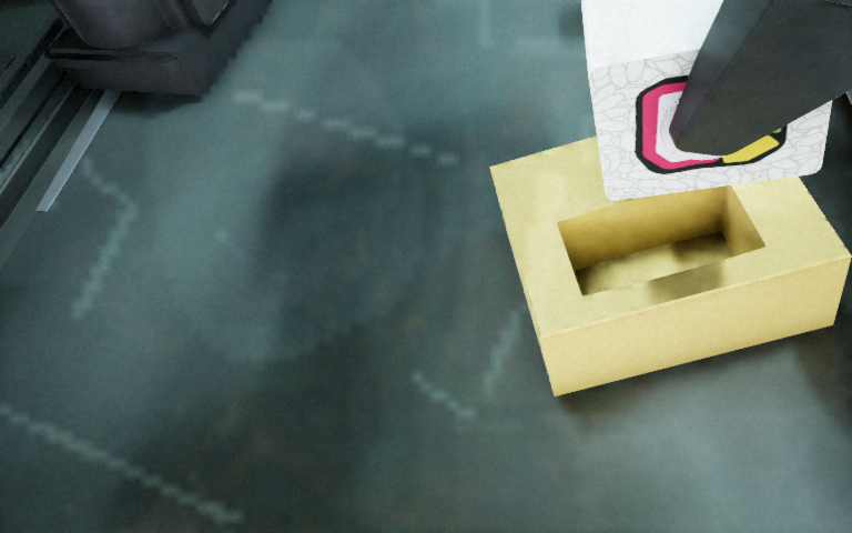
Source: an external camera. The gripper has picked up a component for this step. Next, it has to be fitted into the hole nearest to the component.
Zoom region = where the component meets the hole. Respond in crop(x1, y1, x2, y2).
crop(372, 0, 852, 480)
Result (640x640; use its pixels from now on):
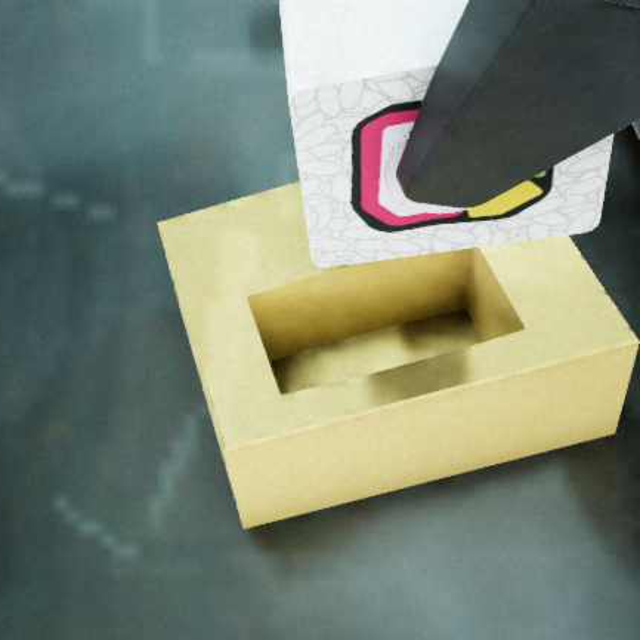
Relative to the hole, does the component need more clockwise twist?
No.
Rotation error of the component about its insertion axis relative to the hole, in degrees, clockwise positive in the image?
+12
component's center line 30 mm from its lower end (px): [439, 14]
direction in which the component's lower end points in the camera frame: [0.27, 0.60, 0.75]
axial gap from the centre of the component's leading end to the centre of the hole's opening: 21.2 mm
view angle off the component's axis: 45 degrees
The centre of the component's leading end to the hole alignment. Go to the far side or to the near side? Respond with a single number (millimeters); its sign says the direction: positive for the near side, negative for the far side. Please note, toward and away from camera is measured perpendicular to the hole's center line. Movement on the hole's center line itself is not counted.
2.6
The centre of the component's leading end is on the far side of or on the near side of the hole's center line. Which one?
far side
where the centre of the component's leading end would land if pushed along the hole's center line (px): [437, 298]
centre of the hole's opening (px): [378, 312]
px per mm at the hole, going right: 6.7
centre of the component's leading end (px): [440, 199]
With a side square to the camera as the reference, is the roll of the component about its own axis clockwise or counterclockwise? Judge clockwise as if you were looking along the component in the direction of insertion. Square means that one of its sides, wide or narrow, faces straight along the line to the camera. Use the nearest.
counterclockwise
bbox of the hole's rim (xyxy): [245, 231, 527, 397]
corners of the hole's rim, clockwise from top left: [245, 294], [469, 231], [527, 331], [281, 397]
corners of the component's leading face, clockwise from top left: [303, 170], [564, 129], [599, 231], [313, 270]
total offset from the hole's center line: 9.0 mm
